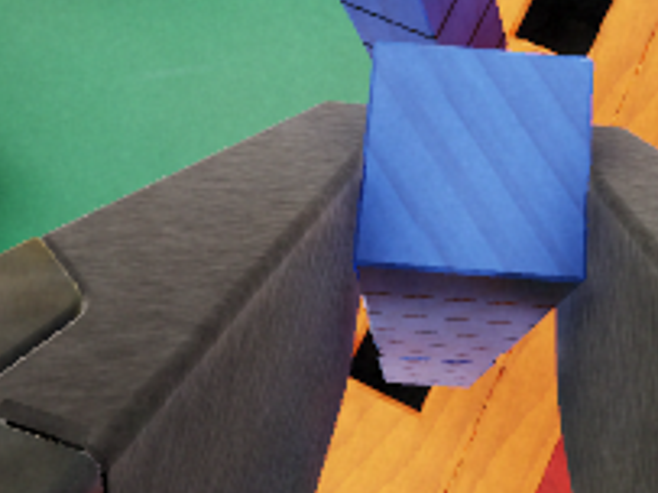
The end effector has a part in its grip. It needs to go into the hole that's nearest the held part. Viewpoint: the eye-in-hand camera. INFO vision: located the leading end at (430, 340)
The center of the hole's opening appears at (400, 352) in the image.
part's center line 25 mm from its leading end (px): (434, 326)
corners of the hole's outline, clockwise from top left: (382, 291), (460, 329), (420, 416), (340, 375)
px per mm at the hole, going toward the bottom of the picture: 5.7
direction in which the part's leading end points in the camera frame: [-0.05, 0.37, 0.93]
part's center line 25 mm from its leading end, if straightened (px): (404, 311)
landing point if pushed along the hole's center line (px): (449, 360)

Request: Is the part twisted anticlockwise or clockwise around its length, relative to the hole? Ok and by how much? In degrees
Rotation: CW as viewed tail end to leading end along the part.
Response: 21.8 deg anticlockwise

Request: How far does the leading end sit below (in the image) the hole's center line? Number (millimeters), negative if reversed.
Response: 2

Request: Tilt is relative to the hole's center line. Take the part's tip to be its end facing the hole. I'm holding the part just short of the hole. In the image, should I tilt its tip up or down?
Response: Down

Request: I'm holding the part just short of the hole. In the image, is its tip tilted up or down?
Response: Up

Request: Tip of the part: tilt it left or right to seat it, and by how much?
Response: Right by 10.0°

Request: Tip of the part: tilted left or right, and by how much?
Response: Left by 10.0°
